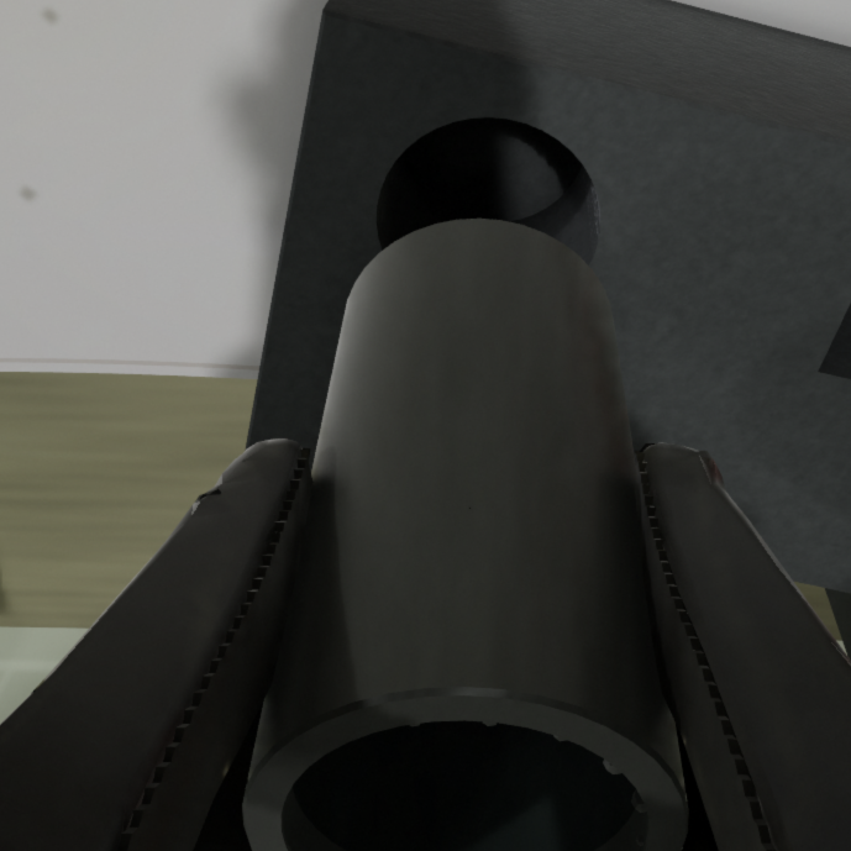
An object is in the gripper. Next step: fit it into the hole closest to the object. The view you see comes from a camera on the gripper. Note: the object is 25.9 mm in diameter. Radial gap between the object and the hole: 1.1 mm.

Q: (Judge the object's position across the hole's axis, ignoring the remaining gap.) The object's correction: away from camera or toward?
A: Away from the camera.
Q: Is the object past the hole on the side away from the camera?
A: No
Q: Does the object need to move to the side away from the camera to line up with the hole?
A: Yes
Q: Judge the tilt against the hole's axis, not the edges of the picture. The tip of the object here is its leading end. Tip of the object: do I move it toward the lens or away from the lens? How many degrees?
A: Away from the lens, 4°
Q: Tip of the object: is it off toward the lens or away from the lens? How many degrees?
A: Toward the lens, 4°
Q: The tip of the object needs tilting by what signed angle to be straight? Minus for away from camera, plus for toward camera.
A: -4°
